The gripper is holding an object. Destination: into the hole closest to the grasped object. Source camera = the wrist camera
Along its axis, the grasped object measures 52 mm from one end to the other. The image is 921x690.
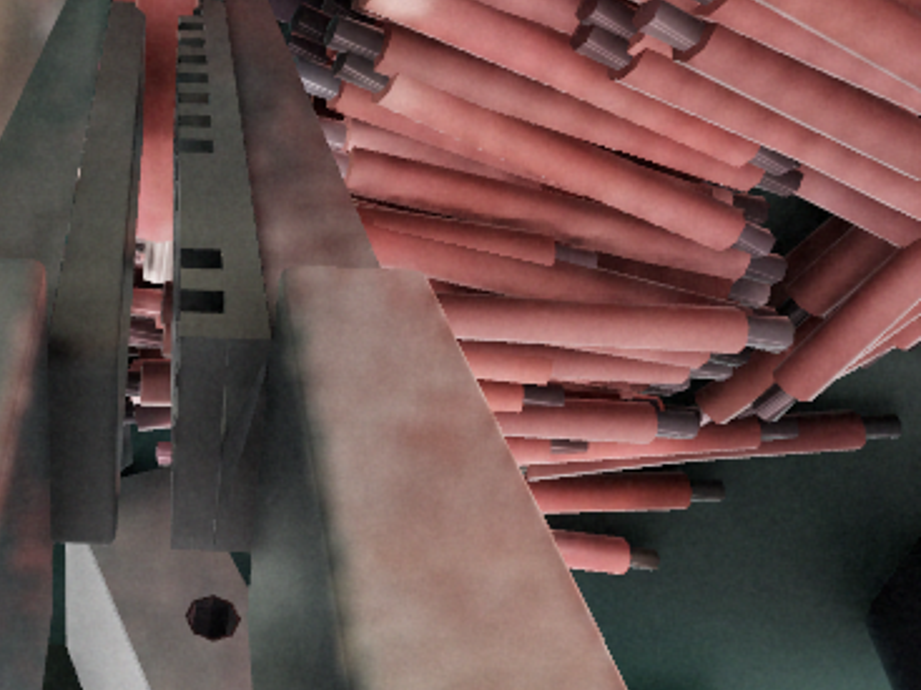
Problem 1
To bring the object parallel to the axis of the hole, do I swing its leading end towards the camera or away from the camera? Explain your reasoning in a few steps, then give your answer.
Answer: If it were straight, the object would be seen about 53° from end-on
It's seen about 60° from end-on
Its tail end leans 60 - 53 = 7° away from the camera, so its leading end points towards the camera
So: Away

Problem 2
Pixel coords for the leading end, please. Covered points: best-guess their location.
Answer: [157, 278]

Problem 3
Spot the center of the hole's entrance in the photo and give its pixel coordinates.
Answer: [213, 617]

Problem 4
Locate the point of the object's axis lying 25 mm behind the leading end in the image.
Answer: [167, 18]

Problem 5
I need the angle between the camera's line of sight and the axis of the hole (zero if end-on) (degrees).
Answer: 36°

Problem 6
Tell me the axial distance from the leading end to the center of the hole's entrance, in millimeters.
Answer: 53.5 mm

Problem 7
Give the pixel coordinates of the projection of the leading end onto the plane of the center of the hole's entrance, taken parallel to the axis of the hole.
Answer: [139, 625]

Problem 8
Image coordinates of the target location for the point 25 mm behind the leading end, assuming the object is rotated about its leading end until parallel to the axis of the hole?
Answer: [171, 32]
